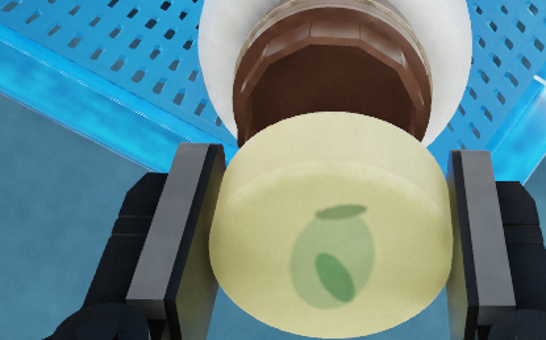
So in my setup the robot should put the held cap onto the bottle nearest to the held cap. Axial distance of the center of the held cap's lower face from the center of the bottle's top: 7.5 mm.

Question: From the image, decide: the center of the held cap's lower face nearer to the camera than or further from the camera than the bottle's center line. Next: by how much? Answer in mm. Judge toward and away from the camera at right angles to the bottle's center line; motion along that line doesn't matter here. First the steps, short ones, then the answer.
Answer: Leading end at (335, 199), bottle at (330, 126)
Gap along the axis ≈ 7.5 mm
Pushed straight on, it lands at (336, 181)
Its miss has a component of 54.2 px further from the camera
Scale that way ≈ 5.06 px/mm
Offset = 54.2 / 5.06 = 10.7 mm
So: further, 10.7 mm
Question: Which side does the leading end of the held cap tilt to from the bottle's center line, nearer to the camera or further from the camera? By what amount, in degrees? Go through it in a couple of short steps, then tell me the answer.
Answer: Leading end at (335, 199)
10 mm back along its center line: (333, 239)
If it were straight, that would be at (334, 226)
The difference has a component of 14.5 px further from the camera
At about 5.37 px/mm, that's 14.5 / 5.37 = 2.7 mm
Its tail end leans asin(2.7 / 10) = 16° that way, so its leading end points nearer to the camera
So: nearer, 16°
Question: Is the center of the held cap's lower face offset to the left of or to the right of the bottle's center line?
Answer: right
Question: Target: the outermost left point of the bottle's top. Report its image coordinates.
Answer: (233, 121)
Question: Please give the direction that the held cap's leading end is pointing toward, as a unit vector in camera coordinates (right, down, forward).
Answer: [-0.04, -0.58, 0.81]
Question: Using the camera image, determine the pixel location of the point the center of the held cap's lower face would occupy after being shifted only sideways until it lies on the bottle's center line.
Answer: (329, 142)
